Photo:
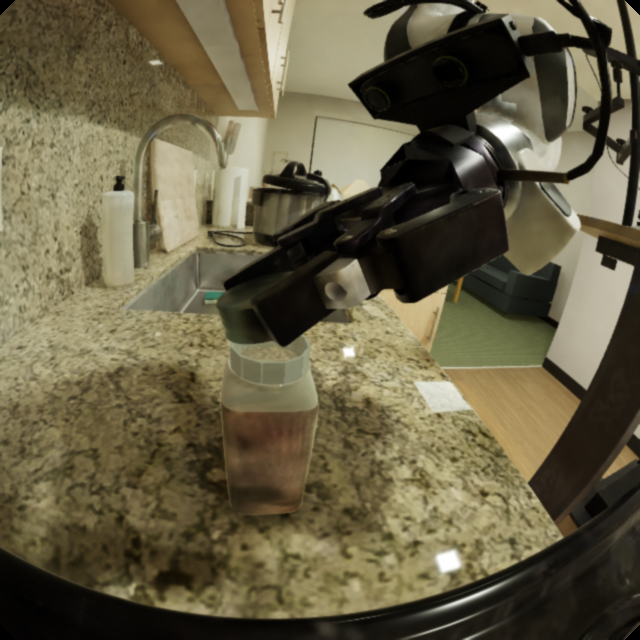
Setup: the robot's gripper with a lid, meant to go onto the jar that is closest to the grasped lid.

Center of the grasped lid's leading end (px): (271, 320)
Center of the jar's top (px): (270, 342)
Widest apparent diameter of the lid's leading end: 98 px
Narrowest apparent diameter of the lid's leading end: 36 px
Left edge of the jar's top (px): (229, 339)
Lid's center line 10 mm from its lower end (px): (265, 300)
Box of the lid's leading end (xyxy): [225, 300, 319, 344]
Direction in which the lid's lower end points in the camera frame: [0.21, 0.89, 0.40]
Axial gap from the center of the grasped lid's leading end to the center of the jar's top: 11.7 mm
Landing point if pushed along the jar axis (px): (270, 342)

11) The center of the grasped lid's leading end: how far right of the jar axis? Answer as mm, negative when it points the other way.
0.1

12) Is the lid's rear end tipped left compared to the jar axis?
Yes

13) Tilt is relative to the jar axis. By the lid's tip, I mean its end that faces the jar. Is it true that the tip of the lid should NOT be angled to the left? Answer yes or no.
no
